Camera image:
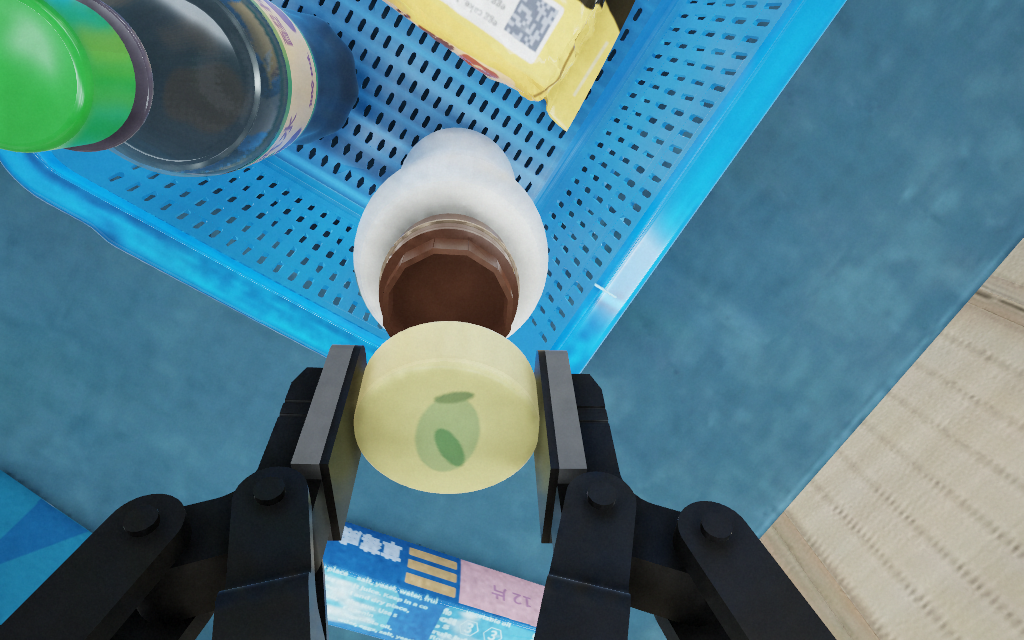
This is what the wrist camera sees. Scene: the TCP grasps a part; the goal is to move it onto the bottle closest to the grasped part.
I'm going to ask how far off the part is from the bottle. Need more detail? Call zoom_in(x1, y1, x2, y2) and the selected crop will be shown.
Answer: zoom_in(270, 170, 640, 540)
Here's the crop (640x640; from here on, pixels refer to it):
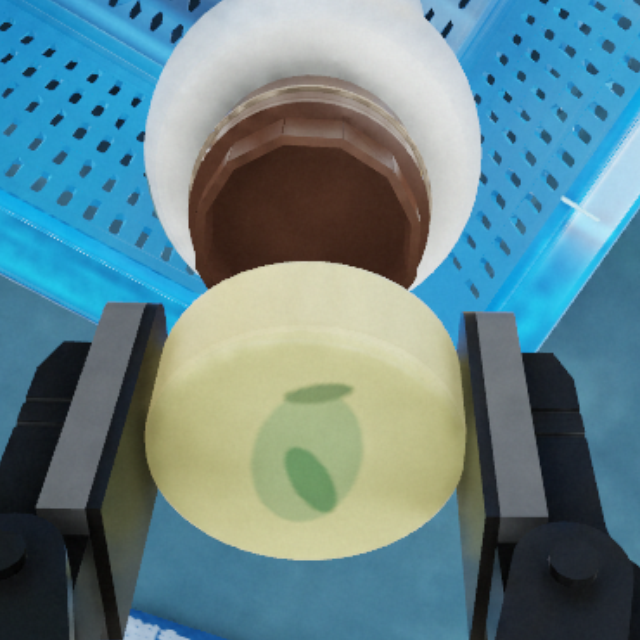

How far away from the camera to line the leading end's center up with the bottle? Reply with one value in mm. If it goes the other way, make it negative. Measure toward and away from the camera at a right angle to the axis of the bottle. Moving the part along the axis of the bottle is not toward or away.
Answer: -11

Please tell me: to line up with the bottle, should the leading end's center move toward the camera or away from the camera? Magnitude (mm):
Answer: toward, 11 mm

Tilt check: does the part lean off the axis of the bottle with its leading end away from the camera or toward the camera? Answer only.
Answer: toward
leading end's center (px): (311, 376)
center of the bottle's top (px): (307, 245)
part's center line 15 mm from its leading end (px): (306, 458)
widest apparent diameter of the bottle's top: 229 px
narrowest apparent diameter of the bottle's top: 212 px
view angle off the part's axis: 42 degrees
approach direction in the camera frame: [-0.07, -0.34, 0.94]
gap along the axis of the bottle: 22 mm
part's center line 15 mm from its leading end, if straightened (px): (309, 431)
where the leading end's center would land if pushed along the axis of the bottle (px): (315, 312)
